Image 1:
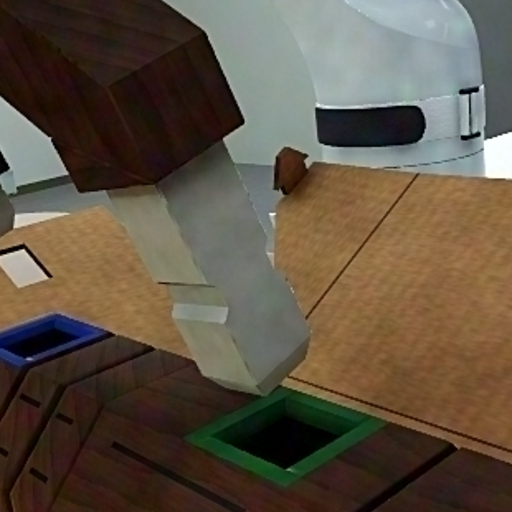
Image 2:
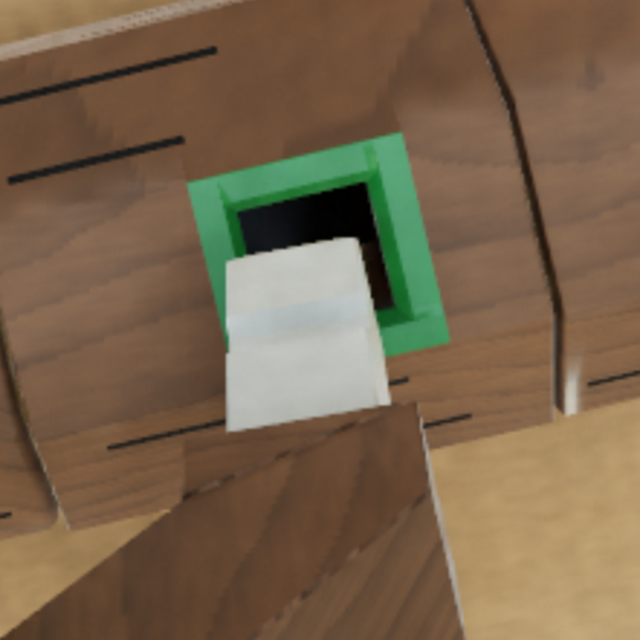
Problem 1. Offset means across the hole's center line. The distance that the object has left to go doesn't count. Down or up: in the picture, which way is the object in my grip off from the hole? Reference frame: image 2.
down

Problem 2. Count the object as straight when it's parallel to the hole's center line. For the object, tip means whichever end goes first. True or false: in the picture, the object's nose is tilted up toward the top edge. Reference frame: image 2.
True

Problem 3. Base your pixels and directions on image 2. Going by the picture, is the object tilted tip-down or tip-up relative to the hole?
tip-up

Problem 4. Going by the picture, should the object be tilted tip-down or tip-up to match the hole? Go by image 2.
tip-down

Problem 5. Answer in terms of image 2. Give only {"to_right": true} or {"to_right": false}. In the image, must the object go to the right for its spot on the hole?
{"to_right": true}

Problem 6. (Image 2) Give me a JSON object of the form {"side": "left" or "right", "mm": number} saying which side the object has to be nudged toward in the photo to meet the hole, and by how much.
{"side": "right", "mm": 2}

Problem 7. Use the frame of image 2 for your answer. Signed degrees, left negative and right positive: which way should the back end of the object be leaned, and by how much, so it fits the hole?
+3.5°
